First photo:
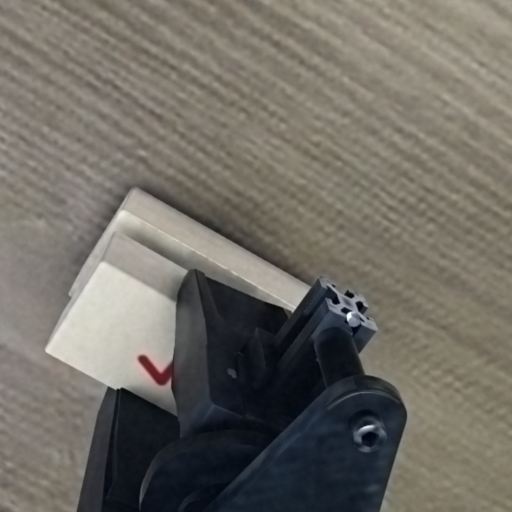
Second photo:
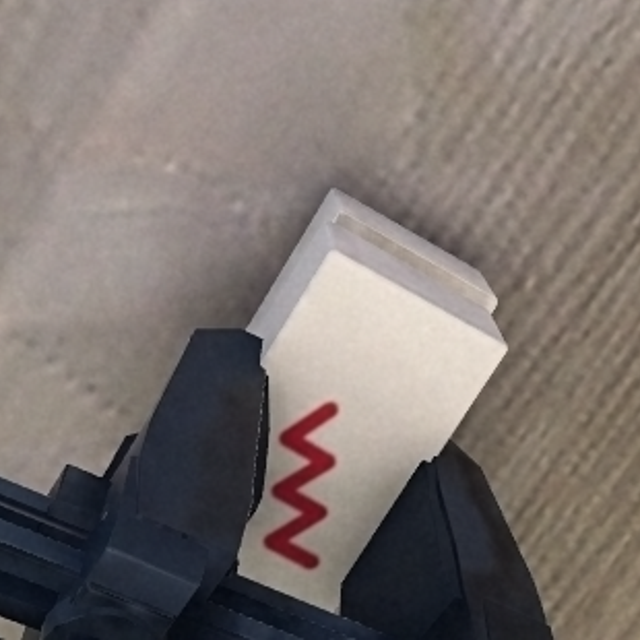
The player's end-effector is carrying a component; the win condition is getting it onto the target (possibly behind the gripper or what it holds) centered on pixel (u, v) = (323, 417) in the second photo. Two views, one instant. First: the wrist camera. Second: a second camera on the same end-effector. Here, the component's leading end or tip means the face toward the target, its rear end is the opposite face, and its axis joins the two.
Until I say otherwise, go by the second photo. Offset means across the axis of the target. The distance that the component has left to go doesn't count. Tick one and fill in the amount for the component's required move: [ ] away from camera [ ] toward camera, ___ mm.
Away from camera, 1.1 mm
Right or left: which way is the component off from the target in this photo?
It's off to the left.
